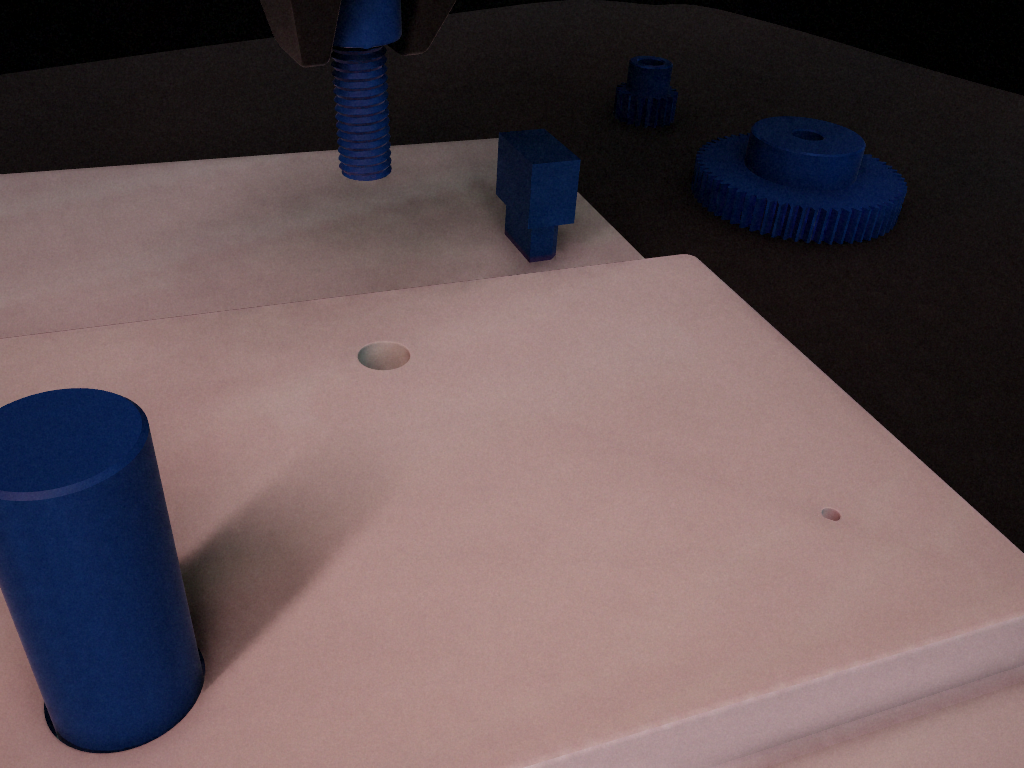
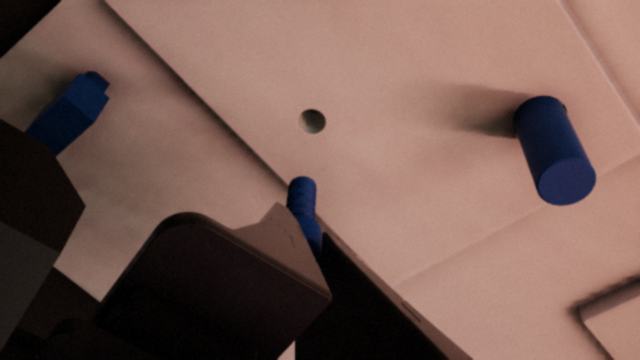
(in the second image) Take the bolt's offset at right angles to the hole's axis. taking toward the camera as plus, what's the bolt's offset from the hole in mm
-2.6 mm
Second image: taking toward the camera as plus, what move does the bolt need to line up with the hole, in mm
+2.6 mm
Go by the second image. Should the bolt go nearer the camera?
Yes
